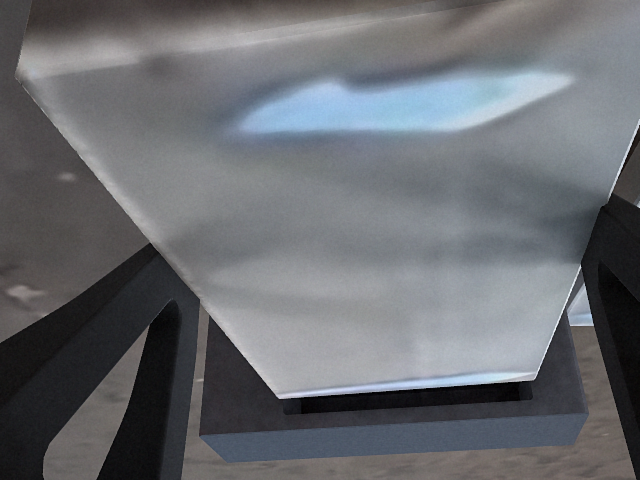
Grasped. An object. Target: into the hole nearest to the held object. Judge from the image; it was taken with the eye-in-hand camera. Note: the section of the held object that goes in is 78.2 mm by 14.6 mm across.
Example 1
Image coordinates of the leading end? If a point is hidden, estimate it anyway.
[400, 367]
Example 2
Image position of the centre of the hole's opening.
[403, 384]
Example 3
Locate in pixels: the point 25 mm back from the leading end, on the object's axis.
[394, 341]
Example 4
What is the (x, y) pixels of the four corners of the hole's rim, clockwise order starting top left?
[284, 369], [525, 352], [533, 399], [283, 415]
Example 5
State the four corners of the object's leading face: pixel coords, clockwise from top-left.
[277, 354], [525, 335], [533, 382], [277, 399]
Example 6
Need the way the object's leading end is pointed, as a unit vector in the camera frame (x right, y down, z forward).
[0.17, 0.45, 0.88]
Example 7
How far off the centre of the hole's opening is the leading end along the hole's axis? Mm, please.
13.2 mm
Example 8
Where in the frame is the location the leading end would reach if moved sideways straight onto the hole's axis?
[400, 369]
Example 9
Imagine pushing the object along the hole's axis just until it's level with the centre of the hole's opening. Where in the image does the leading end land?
[403, 382]
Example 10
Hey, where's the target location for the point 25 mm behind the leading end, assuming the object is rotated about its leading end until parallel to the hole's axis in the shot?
[394, 334]
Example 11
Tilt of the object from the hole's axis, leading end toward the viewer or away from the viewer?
Away
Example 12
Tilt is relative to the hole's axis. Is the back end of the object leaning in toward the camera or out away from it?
toward
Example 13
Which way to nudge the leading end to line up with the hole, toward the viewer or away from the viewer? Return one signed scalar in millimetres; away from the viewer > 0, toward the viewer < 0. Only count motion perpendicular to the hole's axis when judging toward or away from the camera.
-0.5
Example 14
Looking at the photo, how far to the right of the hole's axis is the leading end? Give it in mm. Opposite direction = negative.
-0.1
